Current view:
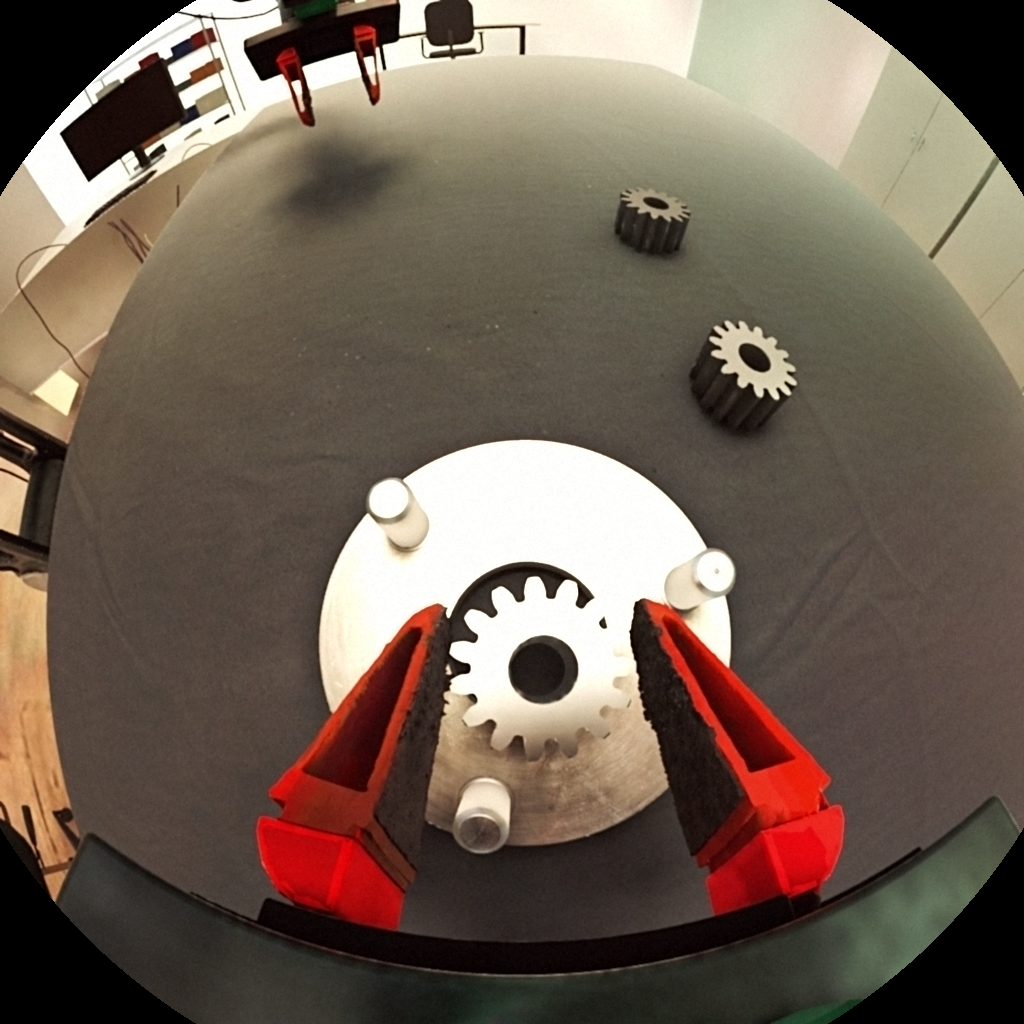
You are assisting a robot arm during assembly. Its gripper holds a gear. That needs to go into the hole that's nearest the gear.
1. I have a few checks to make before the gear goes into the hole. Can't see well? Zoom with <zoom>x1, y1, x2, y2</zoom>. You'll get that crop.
<zoom>310, 420, 670, 780</zoom>
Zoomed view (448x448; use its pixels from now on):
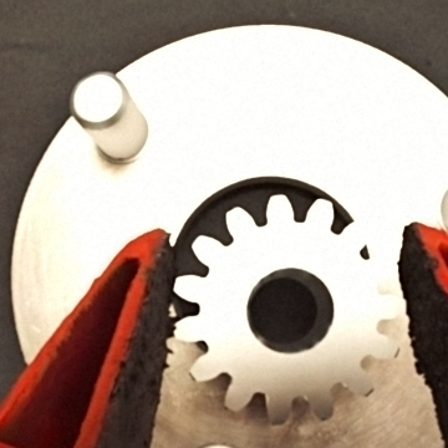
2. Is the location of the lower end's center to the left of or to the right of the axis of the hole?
Right
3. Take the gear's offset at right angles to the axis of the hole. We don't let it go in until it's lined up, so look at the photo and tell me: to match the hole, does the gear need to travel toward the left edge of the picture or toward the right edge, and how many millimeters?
Toward the left edge, 2.4 mm
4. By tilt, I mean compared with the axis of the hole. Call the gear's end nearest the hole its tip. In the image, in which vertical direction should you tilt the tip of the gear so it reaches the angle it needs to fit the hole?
Up
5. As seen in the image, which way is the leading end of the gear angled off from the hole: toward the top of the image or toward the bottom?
bottom
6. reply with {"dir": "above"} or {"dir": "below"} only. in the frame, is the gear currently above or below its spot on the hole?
{"dir": "below"}
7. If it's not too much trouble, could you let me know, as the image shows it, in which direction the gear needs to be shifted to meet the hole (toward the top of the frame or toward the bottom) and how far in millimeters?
Toward the top of the frame, 8.7 mm
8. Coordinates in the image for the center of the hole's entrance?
(271, 274)
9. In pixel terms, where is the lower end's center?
(283, 310)
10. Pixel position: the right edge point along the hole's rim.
(371, 271)
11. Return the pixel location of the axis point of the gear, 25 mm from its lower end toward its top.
(290, 310)
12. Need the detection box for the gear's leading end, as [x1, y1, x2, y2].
[189, 219, 376, 401]
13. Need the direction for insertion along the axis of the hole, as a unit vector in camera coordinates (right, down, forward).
[0.01, 0.34, 0.94]
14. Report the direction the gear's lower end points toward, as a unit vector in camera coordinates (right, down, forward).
[0.01, 0.37, 0.93]
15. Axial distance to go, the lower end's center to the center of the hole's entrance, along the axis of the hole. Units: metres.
Hard to tell from nearly end-on: about 0.0080 to 0.0220 m. A side view would settle it.
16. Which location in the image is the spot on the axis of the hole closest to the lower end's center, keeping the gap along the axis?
(272, 272)
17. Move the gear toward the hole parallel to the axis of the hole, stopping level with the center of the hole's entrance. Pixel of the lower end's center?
(280, 309)
